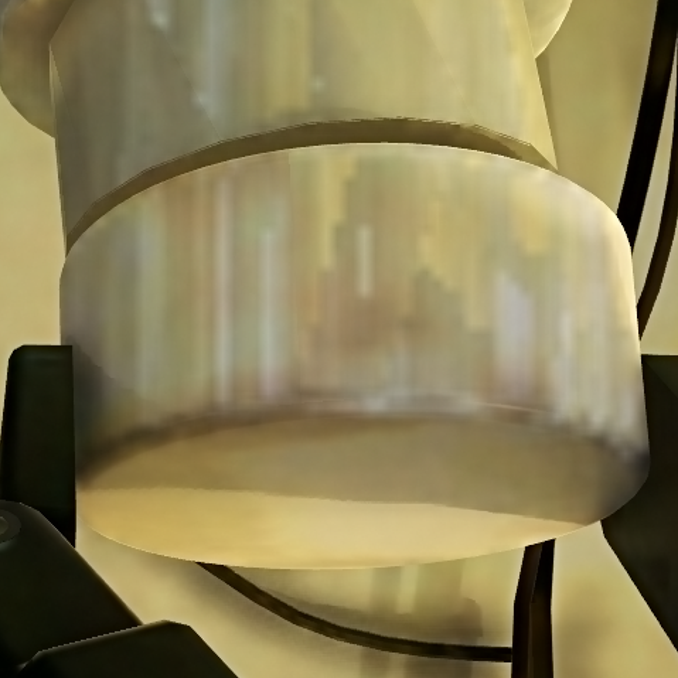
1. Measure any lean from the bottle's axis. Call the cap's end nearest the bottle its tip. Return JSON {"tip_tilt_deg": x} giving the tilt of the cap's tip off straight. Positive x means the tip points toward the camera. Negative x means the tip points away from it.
{"tip_tilt_deg": -3}
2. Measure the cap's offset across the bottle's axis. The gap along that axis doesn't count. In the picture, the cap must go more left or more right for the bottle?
More left
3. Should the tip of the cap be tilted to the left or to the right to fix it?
The tip should be tilted to the left.
